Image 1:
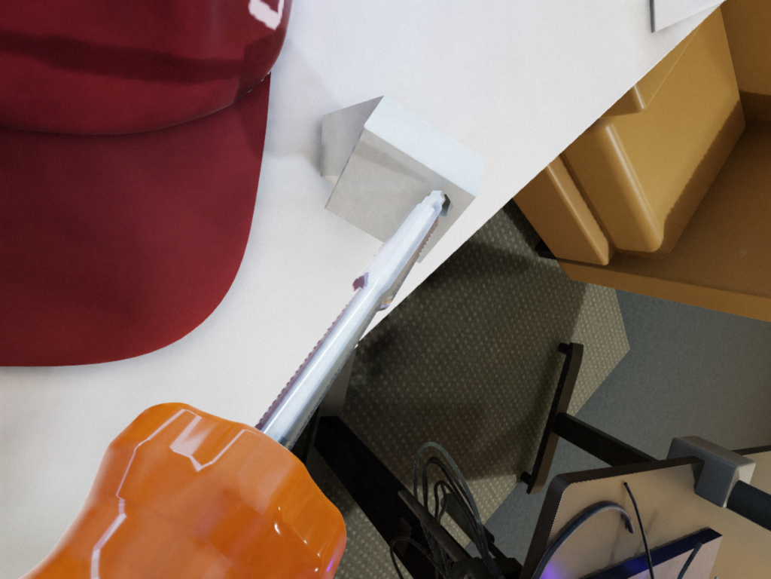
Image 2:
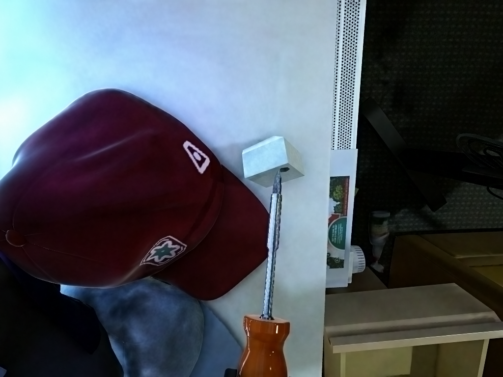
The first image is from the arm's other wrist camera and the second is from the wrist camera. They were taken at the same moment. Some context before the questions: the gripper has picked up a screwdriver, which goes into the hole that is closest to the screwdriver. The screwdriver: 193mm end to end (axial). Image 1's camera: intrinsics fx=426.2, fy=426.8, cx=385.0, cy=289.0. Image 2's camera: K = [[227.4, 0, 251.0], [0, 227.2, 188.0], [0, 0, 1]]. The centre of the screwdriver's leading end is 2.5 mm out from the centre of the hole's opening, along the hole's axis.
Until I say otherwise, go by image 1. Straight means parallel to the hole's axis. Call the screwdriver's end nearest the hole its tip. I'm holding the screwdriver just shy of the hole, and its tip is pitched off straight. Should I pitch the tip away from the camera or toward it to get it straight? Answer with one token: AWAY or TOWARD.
TOWARD
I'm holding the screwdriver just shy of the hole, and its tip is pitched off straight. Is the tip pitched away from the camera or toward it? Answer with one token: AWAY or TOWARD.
AWAY
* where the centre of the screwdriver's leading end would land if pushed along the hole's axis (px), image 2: (278, 168)
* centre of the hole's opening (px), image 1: (438, 204)
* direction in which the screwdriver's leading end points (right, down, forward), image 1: [0.34, -0.52, 0.79]
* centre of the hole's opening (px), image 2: (283, 169)
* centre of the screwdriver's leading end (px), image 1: (441, 192)
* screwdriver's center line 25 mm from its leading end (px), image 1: (419, 223)
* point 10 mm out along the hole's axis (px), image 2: (285, 180)
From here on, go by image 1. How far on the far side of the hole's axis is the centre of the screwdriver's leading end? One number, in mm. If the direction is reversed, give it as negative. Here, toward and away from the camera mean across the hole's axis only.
-6.8
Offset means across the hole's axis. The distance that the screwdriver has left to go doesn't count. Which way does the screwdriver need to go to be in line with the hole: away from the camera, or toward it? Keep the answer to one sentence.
It needs to go away from the camera.
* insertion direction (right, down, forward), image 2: [-0.11, -0.94, 0.33]
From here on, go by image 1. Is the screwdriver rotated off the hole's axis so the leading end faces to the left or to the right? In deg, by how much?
right, 6°
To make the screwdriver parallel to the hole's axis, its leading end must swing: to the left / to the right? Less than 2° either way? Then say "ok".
left
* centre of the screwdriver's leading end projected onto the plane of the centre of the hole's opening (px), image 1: (442, 187)
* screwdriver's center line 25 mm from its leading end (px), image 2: (276, 199)
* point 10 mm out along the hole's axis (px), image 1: (432, 222)
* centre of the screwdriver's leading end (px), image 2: (278, 171)
